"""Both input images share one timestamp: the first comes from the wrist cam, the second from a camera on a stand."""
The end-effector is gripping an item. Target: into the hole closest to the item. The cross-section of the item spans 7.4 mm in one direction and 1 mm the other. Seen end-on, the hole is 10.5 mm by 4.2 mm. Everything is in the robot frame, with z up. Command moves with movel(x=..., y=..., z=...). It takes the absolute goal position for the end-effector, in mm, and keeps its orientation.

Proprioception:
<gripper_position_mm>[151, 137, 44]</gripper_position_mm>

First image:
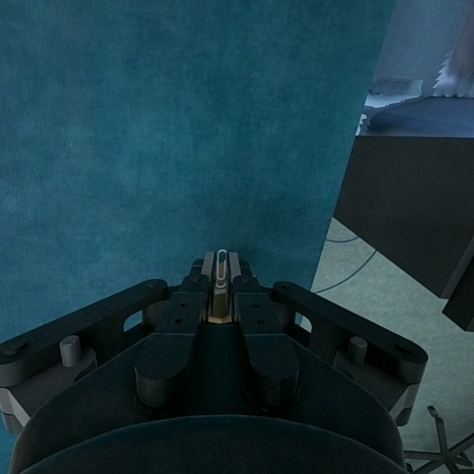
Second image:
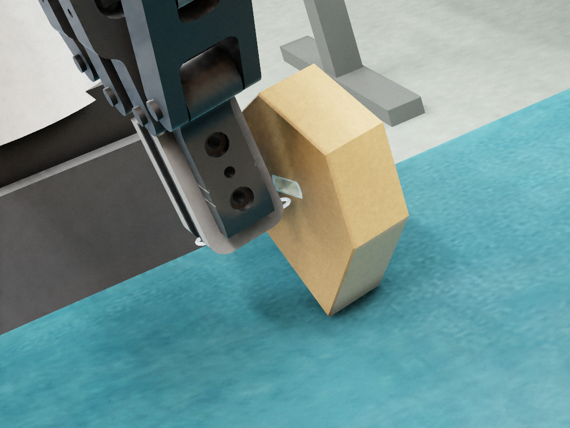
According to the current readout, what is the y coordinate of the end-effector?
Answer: 137 mm
